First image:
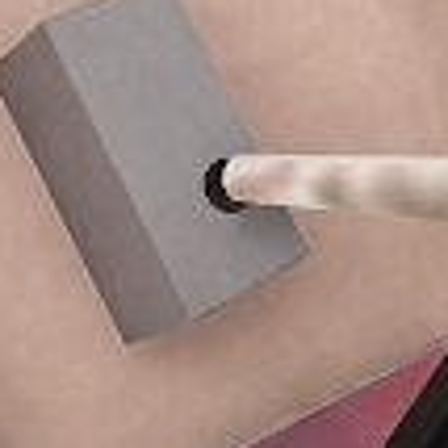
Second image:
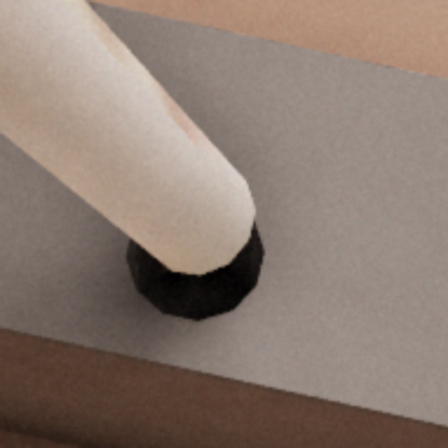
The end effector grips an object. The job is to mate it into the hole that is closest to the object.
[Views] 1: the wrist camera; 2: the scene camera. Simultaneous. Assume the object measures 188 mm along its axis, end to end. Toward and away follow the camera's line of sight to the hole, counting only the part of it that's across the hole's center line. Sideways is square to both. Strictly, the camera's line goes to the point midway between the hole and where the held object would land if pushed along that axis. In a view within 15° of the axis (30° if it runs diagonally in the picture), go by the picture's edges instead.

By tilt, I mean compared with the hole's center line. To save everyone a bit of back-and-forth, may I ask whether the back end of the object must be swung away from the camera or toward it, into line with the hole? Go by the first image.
Toward
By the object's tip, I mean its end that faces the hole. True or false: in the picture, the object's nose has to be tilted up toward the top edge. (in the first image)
False
